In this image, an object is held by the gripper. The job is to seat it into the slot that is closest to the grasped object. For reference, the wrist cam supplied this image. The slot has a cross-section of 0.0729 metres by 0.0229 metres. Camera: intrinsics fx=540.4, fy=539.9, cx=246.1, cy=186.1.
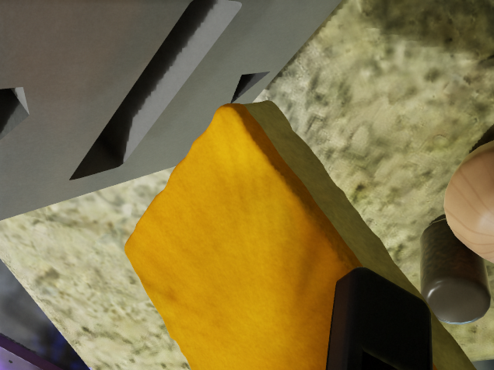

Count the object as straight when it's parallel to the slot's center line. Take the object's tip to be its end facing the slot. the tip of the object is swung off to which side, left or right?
right
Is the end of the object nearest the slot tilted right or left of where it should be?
right
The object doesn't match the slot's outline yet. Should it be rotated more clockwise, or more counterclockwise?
It should be rotated more clockwise.
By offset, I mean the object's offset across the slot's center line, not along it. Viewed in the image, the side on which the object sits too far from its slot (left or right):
Left
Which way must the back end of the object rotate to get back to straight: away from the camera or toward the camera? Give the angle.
Away from the camera, 7°
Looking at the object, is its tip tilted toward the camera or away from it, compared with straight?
away
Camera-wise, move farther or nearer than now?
Nearer
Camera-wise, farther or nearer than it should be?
Farther
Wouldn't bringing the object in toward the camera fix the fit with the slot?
Yes
